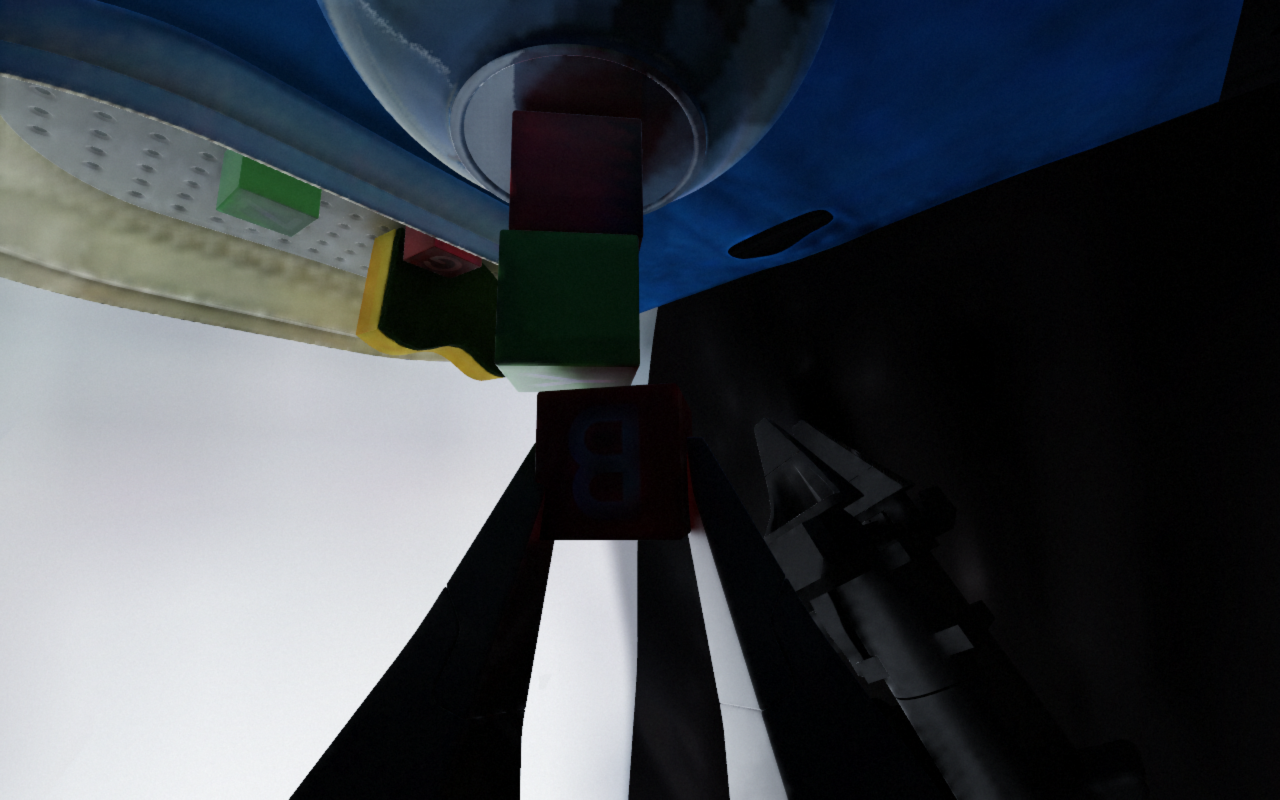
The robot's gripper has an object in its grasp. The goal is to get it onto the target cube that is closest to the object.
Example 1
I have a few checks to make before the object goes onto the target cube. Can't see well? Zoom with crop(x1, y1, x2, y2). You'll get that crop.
crop(340, 200, 850, 710)
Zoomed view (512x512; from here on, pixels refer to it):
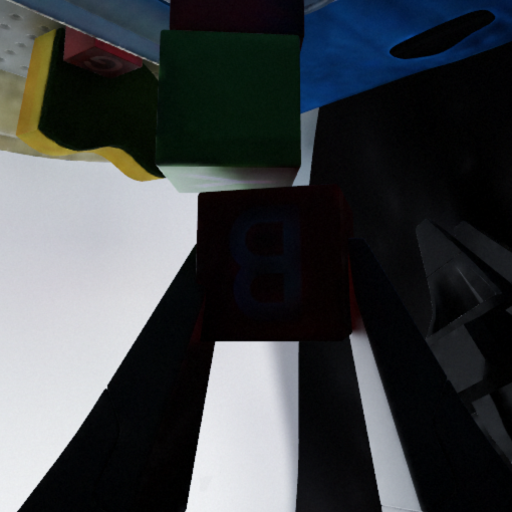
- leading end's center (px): [283, 201]
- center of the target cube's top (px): [231, 182]
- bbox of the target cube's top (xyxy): [152, 165, 301, 194]
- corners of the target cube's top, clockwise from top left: [152, 165], [301, 167], [290, 194], [176, 193]
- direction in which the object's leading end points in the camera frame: [-0.02, -0.98, 0.21]
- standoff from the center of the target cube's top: 4.7 mm
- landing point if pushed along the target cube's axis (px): [282, 181]

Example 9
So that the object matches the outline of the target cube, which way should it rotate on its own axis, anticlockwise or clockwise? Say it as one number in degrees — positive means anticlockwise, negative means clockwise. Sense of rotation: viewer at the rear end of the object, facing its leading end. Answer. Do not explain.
-17

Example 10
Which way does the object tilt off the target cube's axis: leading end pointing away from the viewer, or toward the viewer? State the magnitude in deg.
2 deg away

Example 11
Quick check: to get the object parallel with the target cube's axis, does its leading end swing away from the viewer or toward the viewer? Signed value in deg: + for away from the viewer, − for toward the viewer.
-2

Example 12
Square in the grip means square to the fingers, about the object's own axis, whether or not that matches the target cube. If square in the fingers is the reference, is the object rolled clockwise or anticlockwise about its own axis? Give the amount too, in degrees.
12 deg anticlockwise

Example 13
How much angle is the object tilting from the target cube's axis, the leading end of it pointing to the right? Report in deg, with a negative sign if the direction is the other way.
0

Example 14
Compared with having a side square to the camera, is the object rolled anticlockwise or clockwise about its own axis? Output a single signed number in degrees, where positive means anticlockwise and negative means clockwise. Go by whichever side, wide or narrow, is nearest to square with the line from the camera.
14

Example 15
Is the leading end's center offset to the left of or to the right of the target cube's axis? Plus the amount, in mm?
11.8 mm right

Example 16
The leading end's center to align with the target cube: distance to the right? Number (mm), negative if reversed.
-11.8
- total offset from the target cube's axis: 11.8 mm
